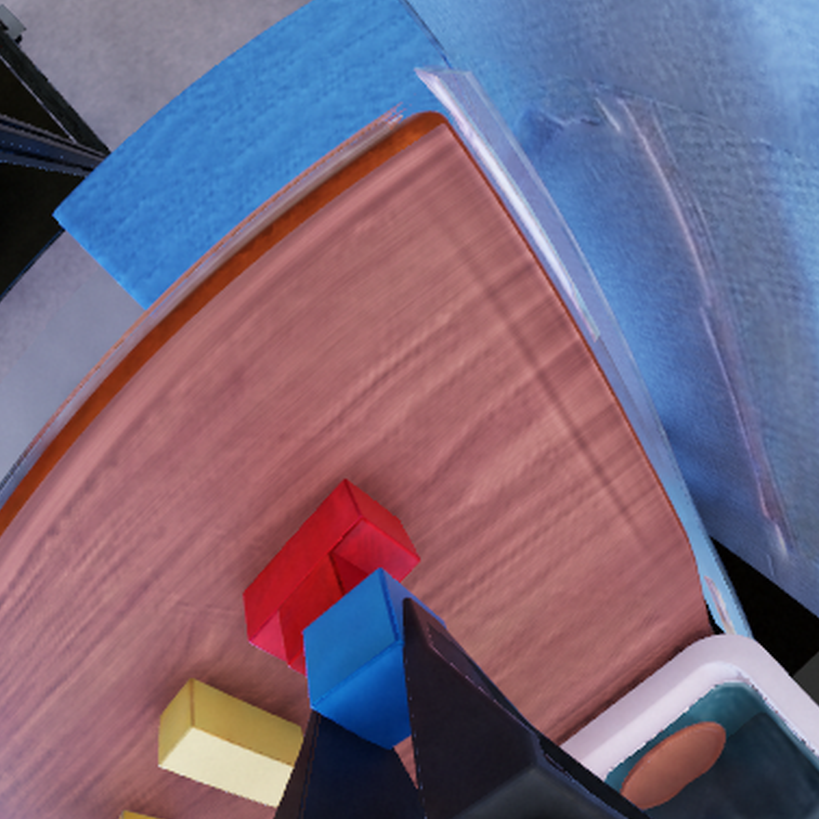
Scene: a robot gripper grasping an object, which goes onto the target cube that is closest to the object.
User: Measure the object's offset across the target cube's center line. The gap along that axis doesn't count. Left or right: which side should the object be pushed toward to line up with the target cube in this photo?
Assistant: left

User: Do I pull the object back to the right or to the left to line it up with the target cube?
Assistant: left

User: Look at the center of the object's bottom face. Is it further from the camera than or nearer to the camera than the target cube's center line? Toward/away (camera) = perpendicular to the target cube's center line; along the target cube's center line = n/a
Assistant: Nearer

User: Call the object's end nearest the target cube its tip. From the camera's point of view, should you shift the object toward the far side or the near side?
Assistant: The far side

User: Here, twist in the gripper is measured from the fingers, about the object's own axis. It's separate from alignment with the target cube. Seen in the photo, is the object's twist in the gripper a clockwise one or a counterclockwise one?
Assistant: It's a clockwise twist.

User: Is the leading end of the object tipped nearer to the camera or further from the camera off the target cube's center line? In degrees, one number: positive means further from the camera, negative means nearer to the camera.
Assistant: -1.0

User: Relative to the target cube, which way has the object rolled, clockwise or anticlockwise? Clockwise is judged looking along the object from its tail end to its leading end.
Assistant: Clockwise

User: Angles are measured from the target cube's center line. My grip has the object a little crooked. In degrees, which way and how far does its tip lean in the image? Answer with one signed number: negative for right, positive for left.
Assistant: -5.3°

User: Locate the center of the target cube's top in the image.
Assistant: [353, 655]

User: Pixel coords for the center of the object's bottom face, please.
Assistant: [373, 625]

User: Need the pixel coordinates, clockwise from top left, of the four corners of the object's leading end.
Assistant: [300, 629], [380, 564], [445, 620], [369, 677]

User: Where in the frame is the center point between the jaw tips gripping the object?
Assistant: [383, 646]

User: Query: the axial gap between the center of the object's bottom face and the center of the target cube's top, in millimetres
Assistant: 6.6 mm

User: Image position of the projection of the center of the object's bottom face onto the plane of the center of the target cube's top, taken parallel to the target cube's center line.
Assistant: [368, 611]

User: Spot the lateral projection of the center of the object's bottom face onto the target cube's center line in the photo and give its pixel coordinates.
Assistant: [358, 670]
